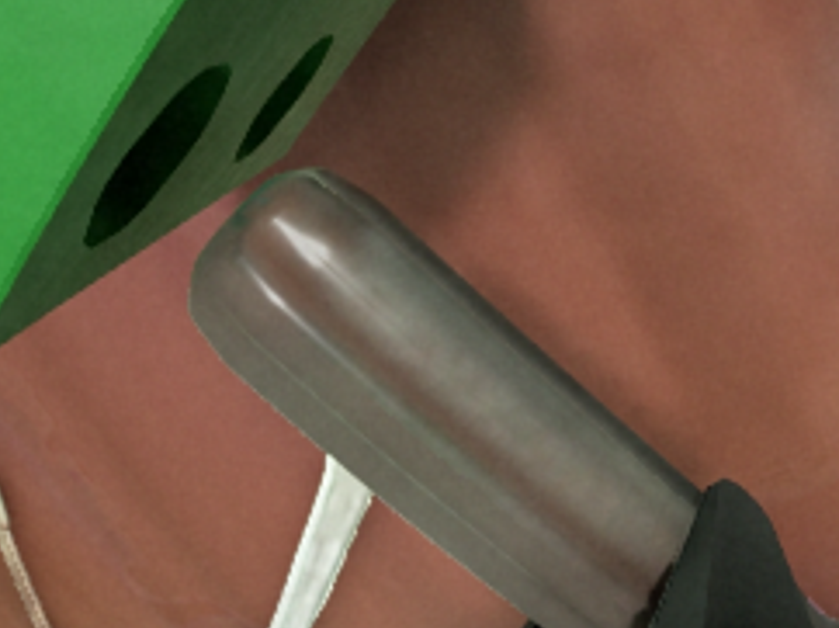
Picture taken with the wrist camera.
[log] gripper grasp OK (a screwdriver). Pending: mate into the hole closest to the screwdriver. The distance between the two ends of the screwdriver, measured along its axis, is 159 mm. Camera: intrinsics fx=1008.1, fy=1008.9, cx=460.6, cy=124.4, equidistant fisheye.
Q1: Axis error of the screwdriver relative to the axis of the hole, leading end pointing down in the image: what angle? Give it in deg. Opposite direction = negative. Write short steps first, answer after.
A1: Leading end at [235, 219]
50 mm back along its center line: [632, 567]
If it were straight, that would be at [661, 525]
The difference has a component of 51.4 px down in the image
At about 10.32 px/mm, that's 51.4 / 10.32 = 5.0 mm
Its back end leans asin(5.0 / 50) = 6° that way, so its leading end points up in the image
So: -6
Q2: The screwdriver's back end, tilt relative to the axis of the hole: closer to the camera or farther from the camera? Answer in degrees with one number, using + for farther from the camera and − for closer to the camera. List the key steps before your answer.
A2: If it were straight, the screwdriver would be seen about 83° from end-on
It's seen about 83° from end-on
Its back end leans 83 - 83 = 0°
So: 0
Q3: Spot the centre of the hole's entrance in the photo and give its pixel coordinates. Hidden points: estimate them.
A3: [159, 155]
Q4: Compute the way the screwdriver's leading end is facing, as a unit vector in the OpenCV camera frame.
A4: [-0.74, -0.67, 0.03]
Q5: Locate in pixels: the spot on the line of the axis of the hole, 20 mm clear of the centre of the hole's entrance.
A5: [329, 286]
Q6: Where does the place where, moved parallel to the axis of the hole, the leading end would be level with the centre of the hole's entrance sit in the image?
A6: [156, 157]
